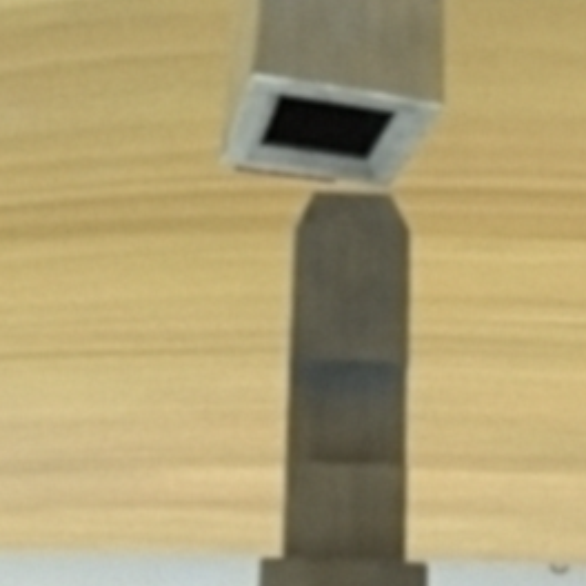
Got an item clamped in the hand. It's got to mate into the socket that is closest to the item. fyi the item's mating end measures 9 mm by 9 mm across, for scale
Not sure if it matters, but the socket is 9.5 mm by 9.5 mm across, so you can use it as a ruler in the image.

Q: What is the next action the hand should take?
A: Roll the item 13° clockwise, as seen from its back end. Shift the item 2.2 mm to the left and 3.1 mm nearer to the camera. Then guide it straight in.
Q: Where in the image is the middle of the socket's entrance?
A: (326, 136)
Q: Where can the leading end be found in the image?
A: (351, 207)
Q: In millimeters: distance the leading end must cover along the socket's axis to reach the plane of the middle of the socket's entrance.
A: 5.0 mm
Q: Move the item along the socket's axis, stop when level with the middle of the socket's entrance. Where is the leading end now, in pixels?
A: (353, 155)
